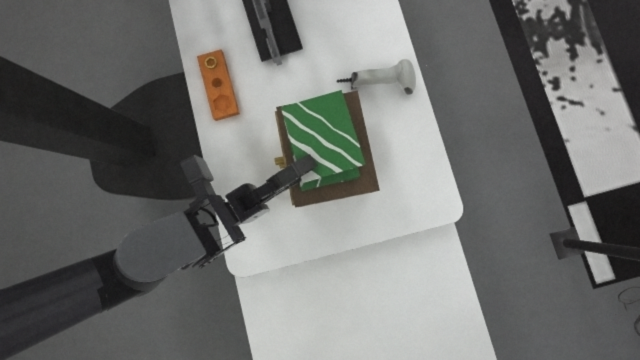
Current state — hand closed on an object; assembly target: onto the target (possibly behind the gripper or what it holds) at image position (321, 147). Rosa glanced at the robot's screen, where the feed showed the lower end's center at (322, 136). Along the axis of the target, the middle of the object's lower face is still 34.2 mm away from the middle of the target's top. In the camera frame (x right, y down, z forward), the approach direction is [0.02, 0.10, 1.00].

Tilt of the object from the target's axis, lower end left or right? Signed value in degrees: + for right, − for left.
-1
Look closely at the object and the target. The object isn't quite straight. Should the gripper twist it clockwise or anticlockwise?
clockwise
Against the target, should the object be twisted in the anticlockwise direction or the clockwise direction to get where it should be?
clockwise
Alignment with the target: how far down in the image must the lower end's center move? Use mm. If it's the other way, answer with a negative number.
14.0
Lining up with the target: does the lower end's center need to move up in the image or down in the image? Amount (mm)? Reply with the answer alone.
Down, 14.0 mm
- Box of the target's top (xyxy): [283, 105, 360, 191]
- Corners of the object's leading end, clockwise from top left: (281, 108), (341, 91), (364, 164), (302, 183)
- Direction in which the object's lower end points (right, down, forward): [0.01, 0.12, 0.99]
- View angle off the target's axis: 13 degrees
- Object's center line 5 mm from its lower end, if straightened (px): (322, 135)
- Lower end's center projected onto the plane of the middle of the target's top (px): (322, 140)
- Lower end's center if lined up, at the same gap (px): (321, 143)
